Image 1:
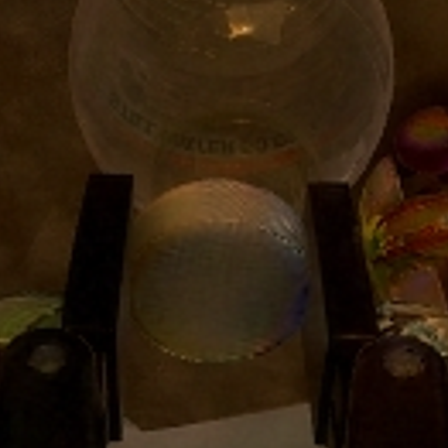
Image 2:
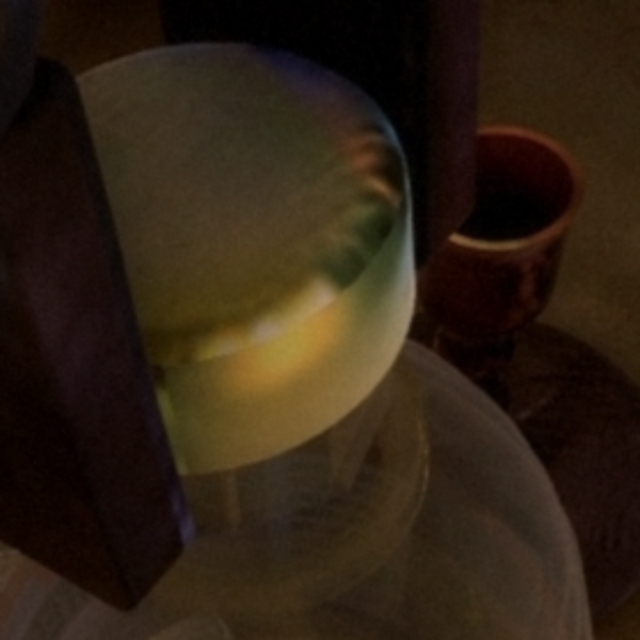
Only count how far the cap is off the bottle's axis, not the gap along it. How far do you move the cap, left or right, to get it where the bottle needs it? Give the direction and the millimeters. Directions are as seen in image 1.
3 mm right
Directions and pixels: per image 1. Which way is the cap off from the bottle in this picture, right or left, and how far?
Left, 3 mm
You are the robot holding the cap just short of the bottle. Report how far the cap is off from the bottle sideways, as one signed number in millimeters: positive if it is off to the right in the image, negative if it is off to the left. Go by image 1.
-3 mm
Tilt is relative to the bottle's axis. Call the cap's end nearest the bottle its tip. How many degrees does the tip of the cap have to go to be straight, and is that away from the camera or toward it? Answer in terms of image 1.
4.0°, toward the camera
